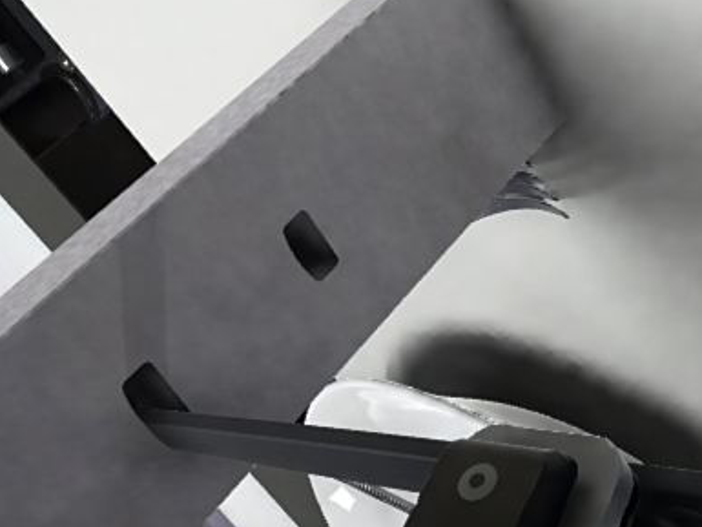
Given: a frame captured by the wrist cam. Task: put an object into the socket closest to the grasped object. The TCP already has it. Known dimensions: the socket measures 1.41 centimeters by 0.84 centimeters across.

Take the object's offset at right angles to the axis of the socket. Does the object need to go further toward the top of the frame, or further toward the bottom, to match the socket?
Further toward the top

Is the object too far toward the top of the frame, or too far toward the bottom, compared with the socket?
Too far toward the bottom

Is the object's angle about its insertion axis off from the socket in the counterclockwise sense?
Yes.

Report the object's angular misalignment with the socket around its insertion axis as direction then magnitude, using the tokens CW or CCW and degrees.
CCW 9

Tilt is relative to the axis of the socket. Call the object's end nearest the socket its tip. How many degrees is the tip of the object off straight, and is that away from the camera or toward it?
11°, toward the camera
